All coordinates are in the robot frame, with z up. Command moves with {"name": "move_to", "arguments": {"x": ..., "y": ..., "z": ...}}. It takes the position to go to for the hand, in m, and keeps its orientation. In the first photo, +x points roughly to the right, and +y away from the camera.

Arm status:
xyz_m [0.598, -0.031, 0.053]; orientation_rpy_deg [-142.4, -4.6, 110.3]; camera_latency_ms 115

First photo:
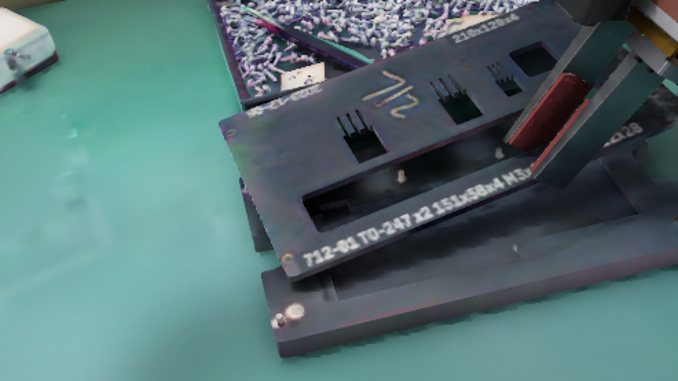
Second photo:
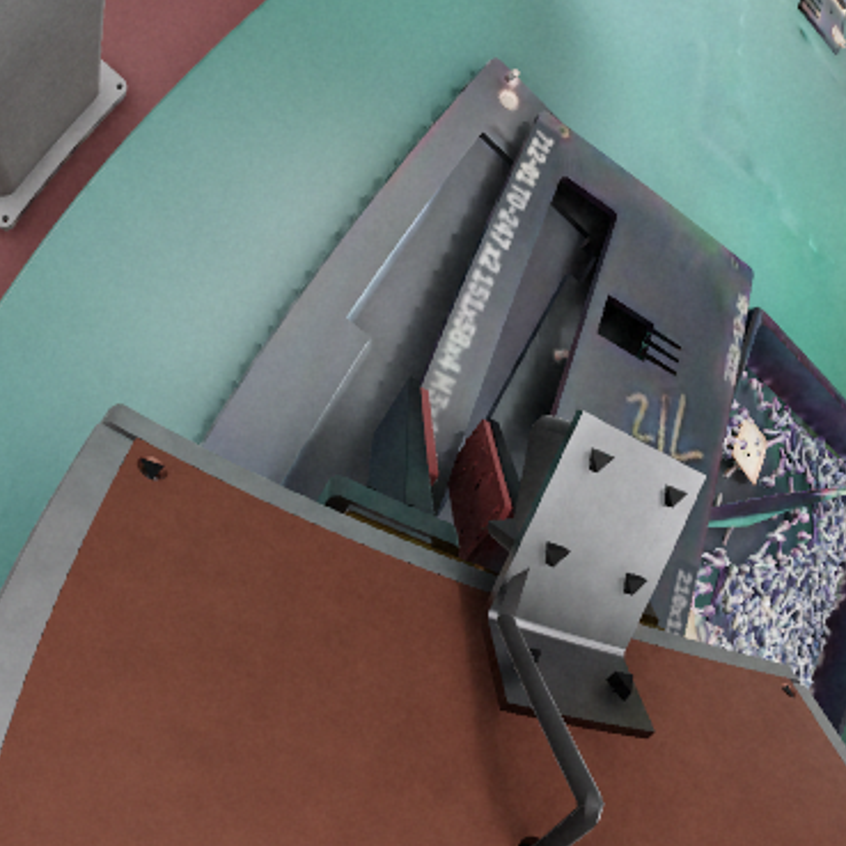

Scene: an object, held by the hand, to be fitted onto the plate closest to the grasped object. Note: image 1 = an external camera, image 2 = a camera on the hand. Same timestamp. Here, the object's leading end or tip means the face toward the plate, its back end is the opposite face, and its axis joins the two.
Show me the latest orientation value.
[-142.4, -4.6, 110.3]

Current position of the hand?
[0.598, -0.031, 0.053]
